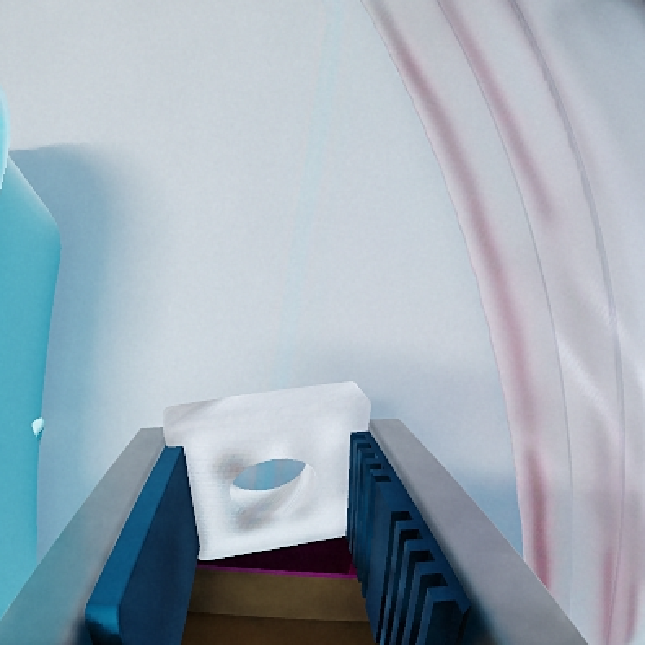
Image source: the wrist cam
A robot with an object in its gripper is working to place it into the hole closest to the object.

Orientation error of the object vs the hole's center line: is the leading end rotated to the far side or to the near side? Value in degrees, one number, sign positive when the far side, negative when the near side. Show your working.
Leading end at [272, 537]
20 mm back along its center line: [269, 451]
If it were straight, that would be at [285, 444]
The difference has a component of 6.9 px to the near side
At about 2.61 px/mm, that's 6.9 / 2.61 = 2.6 mm
Its back end leans asin(2.6 / 20) = 7° that way, so its leading end points to the far side
=> 7
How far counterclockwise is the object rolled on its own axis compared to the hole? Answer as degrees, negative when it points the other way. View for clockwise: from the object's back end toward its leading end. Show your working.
Across its leading end, its midline runs from [196, 550] to [346, 524]
Matched to the hole, that would run from [195, 540] to [349, 534]
So it's rolled about 11° counterclockwise
=> 11
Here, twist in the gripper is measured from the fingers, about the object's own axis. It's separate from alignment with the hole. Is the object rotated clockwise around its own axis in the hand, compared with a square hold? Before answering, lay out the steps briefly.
Across its leading end, its midline runs from [196, 550] to [346, 524]
Square in the fingers, that would run from [195, 540] to [349, 534]
So it's rolled about 11° counterclockwise
=> no
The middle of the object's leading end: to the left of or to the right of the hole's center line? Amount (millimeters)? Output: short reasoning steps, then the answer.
Leading end at [272, 537], hole at [271, 548]
Gap along the axis ≈ 3.0 mm
Pushed straight in, it lands at [271, 549]
Its miss has a component of 0.4 px left
Scale that way ≈ 5.08 px/mm
Offset = 0.4 / 5.08 = 0.1 mm
=> left, 0.1 mm
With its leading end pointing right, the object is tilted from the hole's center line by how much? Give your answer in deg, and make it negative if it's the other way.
7
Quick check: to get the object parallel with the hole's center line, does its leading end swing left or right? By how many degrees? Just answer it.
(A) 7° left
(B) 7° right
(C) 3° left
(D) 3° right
A
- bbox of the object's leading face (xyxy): [194, 513, 352, 563]
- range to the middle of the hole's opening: 9.6 cm
